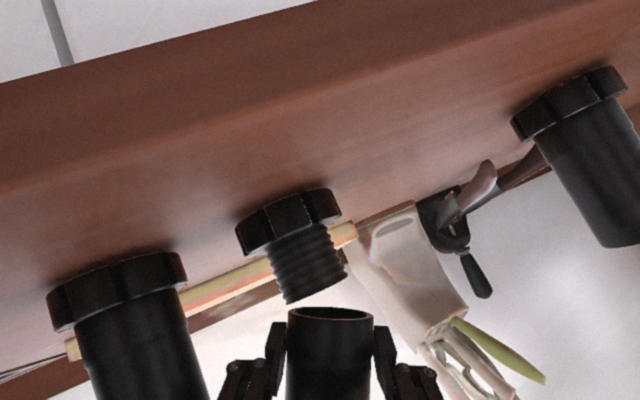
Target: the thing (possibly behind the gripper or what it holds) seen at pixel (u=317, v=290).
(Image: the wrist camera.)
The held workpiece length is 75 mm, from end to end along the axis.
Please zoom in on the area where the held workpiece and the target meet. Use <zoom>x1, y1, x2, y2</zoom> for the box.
<zoom>270, 220, 450, 400</zoom>
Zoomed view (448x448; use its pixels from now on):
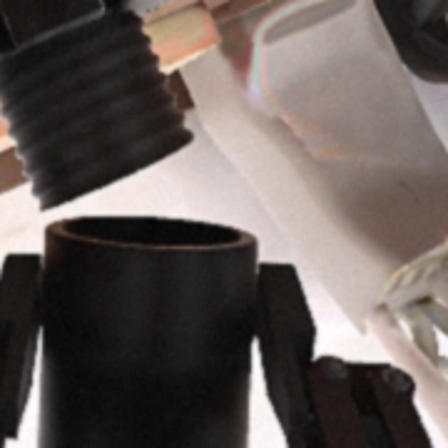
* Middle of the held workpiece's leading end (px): [151, 230]
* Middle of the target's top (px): [117, 175]
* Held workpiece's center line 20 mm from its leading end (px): [146, 334]
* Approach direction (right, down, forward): [-0.40, -0.90, 0.18]
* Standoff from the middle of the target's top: 0.013 m
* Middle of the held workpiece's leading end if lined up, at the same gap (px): [142, 233]
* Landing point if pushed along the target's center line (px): [126, 171]
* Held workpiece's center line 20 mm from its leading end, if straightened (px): [192, 326]
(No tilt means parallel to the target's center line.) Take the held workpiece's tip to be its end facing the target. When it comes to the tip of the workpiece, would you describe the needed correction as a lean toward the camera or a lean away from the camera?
Away
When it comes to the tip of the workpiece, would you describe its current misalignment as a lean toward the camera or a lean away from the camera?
Toward
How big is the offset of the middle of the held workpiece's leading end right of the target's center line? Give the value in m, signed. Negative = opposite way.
0.002
